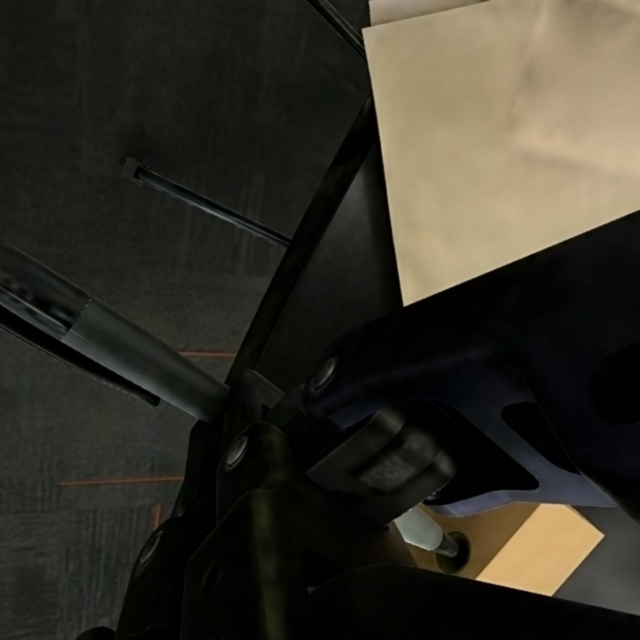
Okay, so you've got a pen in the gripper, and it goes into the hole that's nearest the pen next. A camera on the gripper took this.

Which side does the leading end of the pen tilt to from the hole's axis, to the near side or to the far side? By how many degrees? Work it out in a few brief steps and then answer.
If it were straight, the pen would be seen about 38° from end-on
It's seen about 44° from end-on
Its tail end leans 44 - 38 = 6° to the far side, so its leading end points to the near side
Answer: Near side, 6 degrees
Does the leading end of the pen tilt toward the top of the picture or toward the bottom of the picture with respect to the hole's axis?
Down
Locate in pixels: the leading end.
(453, 549)
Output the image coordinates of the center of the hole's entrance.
(453, 552)
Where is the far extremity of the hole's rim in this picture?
(440, 544)
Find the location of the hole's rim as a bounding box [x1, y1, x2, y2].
[438, 533, 468, 571]
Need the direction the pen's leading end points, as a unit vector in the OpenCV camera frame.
[0.73, 0.56, 0.39]
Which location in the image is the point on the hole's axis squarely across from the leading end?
(447, 549)
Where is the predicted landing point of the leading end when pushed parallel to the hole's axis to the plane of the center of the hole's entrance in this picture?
(458, 552)
